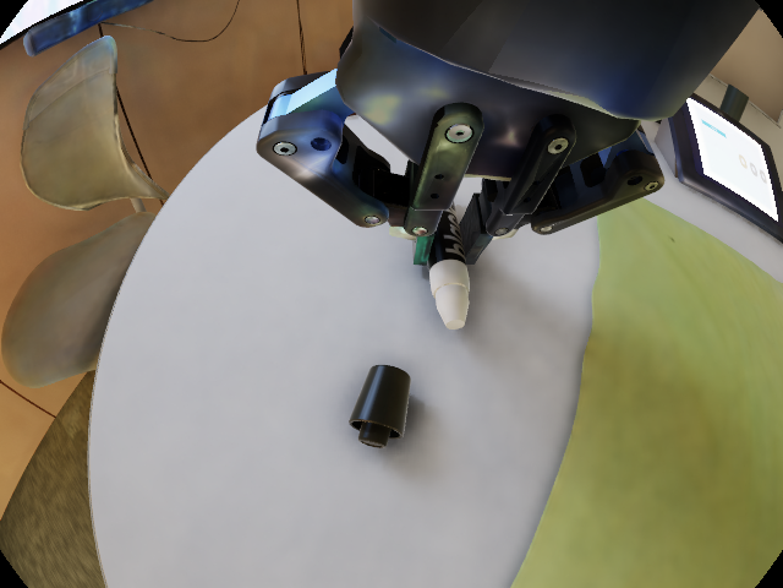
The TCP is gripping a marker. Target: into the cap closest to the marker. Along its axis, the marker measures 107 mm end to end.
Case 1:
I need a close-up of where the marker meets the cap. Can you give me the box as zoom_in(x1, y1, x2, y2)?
zoom_in(330, 180, 600, 450)
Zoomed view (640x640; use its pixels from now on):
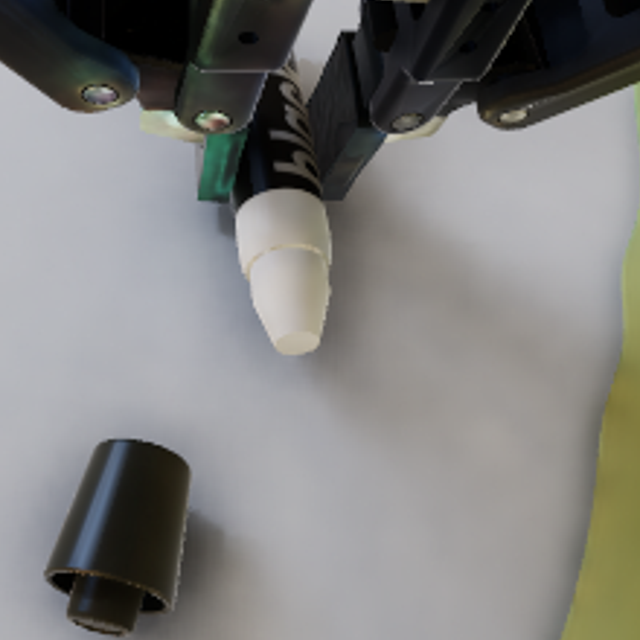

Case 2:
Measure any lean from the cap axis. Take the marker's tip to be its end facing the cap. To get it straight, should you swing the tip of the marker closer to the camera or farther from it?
closer

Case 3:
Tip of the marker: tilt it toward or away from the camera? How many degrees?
Toward, 3°

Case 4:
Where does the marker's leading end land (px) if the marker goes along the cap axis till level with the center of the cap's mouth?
(275,487)

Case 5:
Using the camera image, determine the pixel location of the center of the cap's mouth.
(142,462)

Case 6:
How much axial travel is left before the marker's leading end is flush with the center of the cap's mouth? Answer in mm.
28 mm

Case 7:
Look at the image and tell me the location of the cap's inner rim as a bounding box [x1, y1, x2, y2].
[98, 440, 187, 482]

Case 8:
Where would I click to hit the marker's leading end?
(297,343)

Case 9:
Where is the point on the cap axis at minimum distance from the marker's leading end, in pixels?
(178,322)

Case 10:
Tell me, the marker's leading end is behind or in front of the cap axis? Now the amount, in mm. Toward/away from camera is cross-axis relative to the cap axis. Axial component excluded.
in front, 1 mm

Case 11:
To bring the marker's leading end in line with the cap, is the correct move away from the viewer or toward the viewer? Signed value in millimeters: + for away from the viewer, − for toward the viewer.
+1

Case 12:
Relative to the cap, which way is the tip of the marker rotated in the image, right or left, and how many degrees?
Right, 13 degrees

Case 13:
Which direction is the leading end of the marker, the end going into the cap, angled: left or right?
right

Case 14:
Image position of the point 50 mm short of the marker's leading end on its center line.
(269,142)

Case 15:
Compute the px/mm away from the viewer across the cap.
2.6
